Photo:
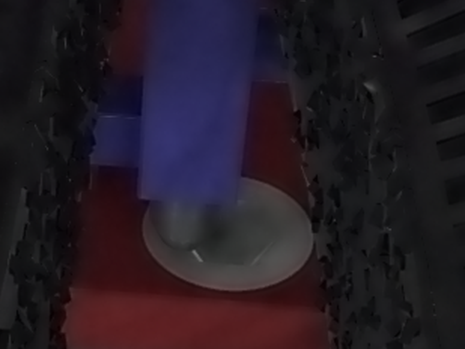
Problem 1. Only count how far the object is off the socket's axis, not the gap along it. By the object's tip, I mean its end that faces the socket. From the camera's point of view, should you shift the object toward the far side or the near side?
The far side

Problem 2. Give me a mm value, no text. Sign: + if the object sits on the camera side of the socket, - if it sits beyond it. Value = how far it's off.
4.4

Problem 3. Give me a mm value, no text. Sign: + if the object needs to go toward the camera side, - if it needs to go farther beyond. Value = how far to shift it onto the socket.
-4.4

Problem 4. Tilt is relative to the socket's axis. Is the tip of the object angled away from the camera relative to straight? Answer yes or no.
yes

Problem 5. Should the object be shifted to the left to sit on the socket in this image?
No

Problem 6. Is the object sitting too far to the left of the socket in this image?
Yes

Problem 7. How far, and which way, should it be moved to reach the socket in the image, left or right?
3.8 mm right
